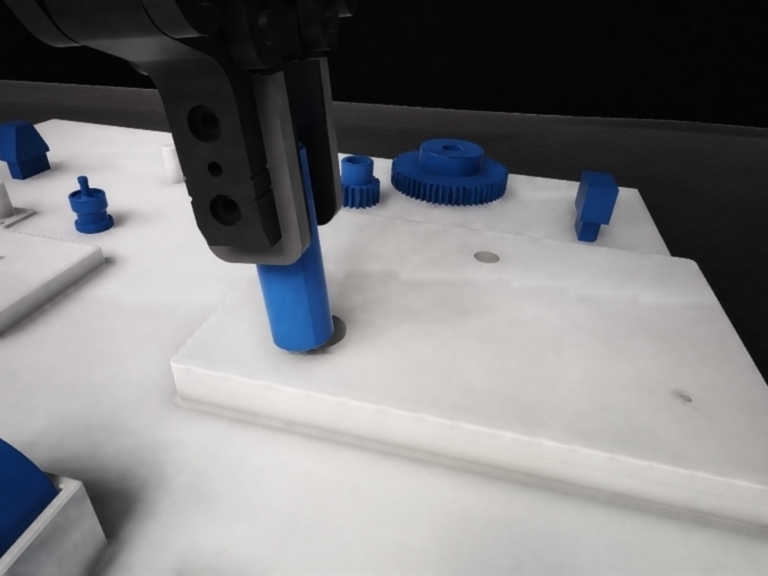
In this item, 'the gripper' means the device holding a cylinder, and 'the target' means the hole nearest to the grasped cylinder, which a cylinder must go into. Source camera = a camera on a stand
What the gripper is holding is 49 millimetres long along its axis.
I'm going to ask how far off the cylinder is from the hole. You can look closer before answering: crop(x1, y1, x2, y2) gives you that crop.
crop(240, 220, 420, 400)
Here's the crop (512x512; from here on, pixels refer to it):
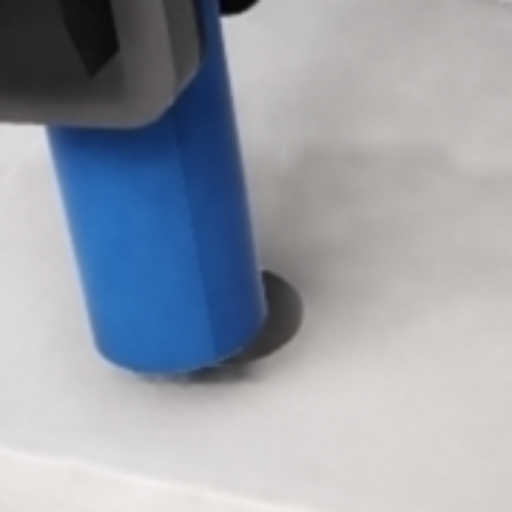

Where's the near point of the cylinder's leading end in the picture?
[181, 375]

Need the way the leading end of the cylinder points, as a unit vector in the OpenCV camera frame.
[0.08, 0.87, 0.48]

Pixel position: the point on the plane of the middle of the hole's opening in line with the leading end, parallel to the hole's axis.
[182, 354]

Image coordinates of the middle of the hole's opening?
[217, 311]

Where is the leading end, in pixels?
[181, 325]

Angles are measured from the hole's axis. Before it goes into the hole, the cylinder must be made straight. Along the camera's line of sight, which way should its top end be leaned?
Toward the camera

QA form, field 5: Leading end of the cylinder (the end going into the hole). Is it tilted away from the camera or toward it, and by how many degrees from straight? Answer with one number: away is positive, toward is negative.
-4°

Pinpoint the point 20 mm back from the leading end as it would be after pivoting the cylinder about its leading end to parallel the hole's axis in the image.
[171, 139]

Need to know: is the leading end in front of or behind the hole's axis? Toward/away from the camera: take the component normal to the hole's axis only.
in front

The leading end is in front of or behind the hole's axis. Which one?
in front

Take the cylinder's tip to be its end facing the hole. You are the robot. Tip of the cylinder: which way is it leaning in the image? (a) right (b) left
a

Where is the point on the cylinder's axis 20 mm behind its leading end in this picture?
[144, 134]

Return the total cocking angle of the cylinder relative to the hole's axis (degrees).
8°
